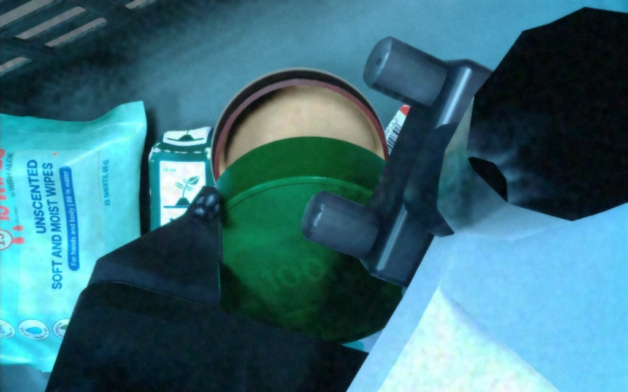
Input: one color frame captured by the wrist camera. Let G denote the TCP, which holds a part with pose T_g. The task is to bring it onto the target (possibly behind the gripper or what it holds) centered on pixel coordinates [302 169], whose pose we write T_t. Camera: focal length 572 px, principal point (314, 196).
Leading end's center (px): (311, 228)
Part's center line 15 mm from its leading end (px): (310, 259)
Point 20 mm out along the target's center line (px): (305, 180)
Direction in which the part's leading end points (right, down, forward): [0.02, -0.58, 0.82]
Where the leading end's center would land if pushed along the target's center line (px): (309, 217)
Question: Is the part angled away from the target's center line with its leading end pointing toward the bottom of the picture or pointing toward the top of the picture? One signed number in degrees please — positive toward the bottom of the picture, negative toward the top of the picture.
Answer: -22
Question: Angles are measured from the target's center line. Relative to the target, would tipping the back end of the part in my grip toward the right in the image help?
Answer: Yes
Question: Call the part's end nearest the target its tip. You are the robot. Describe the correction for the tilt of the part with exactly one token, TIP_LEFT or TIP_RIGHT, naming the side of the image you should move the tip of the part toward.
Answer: TIP_LEFT
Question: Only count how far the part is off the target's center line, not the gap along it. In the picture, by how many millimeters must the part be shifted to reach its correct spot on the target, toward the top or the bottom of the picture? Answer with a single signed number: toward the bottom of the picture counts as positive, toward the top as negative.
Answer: -16.7 mm
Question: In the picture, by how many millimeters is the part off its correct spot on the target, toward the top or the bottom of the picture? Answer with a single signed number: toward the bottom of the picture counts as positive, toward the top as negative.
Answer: +16.7 mm
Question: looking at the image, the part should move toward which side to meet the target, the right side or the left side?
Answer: the left side
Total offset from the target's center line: 16.8 mm
